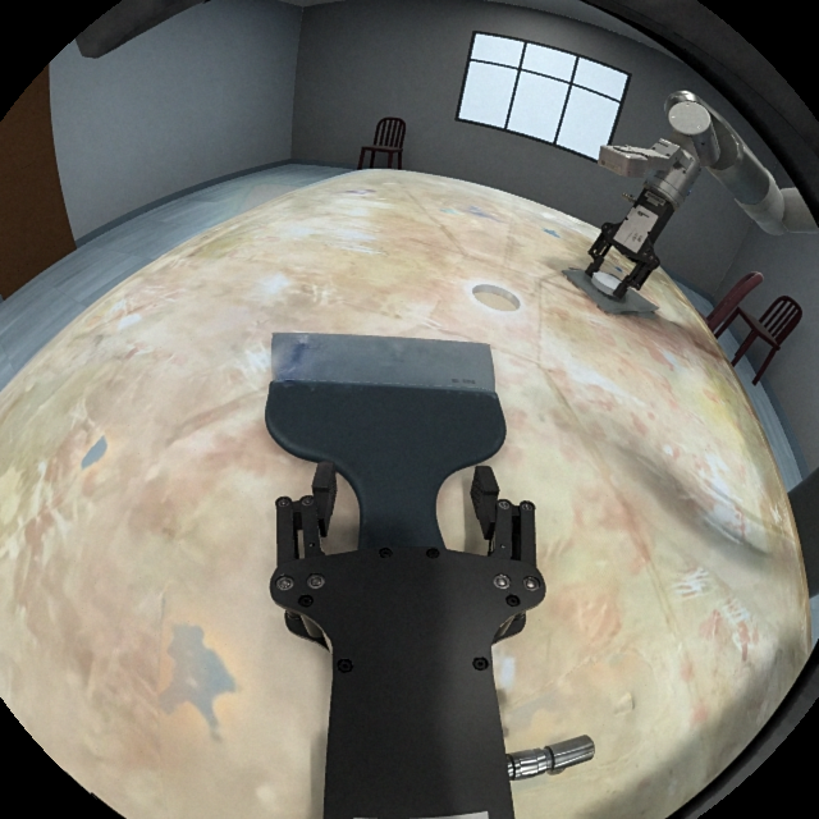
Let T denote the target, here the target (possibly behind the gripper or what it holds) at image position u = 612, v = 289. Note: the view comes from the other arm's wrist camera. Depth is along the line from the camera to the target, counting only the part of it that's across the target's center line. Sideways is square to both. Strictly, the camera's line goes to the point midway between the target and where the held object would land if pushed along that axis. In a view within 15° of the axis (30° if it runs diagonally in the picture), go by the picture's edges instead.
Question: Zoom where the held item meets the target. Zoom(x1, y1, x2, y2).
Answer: zoom(530, 190, 720, 380)
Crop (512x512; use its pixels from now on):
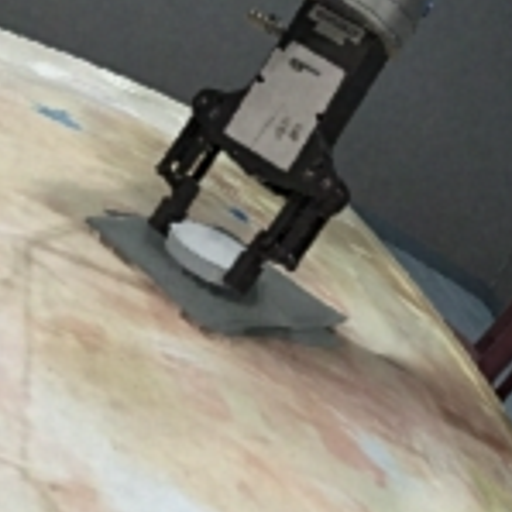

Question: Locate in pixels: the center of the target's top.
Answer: (221, 268)

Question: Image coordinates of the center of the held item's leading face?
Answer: (208, 262)

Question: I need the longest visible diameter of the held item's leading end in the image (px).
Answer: 95

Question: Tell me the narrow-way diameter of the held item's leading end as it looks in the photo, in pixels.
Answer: 31

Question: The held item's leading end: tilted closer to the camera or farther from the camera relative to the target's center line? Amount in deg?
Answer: 3 degrees farther

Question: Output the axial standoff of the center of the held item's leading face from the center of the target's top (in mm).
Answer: 4

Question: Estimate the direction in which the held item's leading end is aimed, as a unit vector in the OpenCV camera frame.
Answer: [-0.08, 0.64, 0.76]

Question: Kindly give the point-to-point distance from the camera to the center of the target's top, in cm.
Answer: 52.4 cm

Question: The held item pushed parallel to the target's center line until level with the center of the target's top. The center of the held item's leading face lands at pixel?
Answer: (205, 269)

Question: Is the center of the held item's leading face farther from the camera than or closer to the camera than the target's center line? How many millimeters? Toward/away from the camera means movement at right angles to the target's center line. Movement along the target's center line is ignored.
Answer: Hard to tell from this view: probably between 20 mm closer and 7 mm farther. I'd look again from closer, or from another side.

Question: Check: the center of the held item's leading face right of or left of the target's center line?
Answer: Left

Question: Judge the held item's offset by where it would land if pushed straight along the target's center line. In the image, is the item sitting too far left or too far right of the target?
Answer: Left
